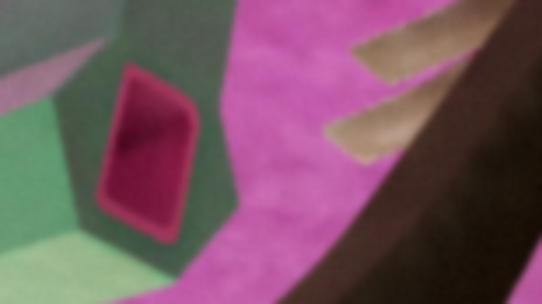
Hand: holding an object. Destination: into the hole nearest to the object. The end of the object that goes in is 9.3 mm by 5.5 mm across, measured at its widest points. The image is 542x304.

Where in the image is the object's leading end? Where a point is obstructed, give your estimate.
x=353, y=106
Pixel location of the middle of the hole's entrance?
x=150, y=153
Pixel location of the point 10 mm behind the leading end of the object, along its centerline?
x=444, y=62
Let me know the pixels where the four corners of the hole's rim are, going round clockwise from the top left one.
x=129, y=74, x=194, y=113, x=171, y=233, x=102, y=196
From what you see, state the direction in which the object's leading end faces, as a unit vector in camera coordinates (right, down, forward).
[-0.76, 0.39, 0.52]
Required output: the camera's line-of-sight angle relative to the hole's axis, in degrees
46
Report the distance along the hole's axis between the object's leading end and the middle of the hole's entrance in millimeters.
19.1 mm
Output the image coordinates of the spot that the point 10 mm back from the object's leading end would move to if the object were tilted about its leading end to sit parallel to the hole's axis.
x=450, y=74
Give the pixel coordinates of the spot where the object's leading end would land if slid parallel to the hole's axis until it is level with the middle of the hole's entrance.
x=183, y=163
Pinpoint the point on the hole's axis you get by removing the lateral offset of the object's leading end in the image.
x=321, y=95
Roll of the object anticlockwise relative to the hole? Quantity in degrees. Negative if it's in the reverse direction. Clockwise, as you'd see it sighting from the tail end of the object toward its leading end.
-11
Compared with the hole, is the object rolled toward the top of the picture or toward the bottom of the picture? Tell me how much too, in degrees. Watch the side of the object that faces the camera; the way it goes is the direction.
11 degrees up
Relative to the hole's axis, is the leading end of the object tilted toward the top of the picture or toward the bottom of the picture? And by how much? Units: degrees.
6 degrees down
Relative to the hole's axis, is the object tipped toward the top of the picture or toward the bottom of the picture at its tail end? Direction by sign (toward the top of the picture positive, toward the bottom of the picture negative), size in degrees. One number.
6
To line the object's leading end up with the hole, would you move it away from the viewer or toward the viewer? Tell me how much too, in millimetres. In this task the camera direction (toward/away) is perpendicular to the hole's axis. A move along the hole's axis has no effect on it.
3.3 mm toward
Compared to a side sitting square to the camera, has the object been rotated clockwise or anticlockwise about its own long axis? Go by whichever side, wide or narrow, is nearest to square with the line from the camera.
Anticlockwise
